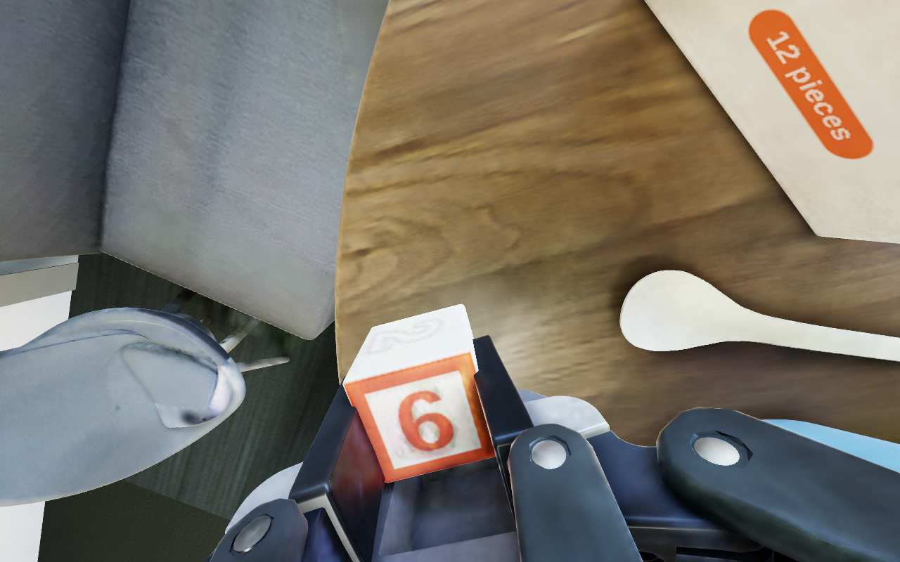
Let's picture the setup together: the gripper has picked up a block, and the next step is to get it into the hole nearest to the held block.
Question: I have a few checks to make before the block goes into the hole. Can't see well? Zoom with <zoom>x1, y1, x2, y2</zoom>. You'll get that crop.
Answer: <zoom>250, 182, 630, 562</zoom>
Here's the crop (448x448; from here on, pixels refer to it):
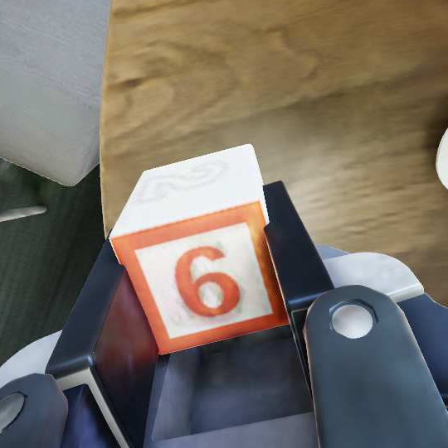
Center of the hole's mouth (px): (244, 342)
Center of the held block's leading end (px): (227, 289)
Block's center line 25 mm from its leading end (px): (197, 199)
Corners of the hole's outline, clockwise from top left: (182, 300), (308, 274), (341, 408), (149, 442)
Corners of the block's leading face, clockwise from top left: (176, 262), (278, 238), (298, 326), (157, 358)
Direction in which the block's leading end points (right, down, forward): [0.26, 0.93, 0.26]
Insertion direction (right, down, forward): [0.25, 0.94, 0.22]
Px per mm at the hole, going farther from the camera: 3.6
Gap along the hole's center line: 5.3 mm
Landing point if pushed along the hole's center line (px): (232, 307)
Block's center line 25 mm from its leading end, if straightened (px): (198, 196)
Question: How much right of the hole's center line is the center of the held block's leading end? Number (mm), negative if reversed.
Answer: -0.1
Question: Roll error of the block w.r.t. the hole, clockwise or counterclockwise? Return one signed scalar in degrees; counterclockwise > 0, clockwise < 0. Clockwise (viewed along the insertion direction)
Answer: 2.2
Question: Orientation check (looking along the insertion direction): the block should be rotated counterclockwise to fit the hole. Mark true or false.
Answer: False
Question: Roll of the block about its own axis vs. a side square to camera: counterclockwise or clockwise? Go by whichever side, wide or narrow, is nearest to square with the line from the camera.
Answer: Clockwise
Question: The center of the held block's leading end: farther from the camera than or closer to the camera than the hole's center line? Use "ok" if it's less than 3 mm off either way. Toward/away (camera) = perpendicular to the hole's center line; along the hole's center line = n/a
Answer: Farther
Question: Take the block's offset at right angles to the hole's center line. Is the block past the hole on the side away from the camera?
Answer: Yes
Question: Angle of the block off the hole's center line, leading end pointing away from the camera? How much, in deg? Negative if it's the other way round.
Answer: 2.4
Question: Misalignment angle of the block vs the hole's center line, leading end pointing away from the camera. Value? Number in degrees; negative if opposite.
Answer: 2.4
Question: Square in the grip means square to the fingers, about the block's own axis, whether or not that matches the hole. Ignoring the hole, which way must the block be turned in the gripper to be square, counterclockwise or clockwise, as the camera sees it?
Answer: It must be turned counterclockwise in the gripper.
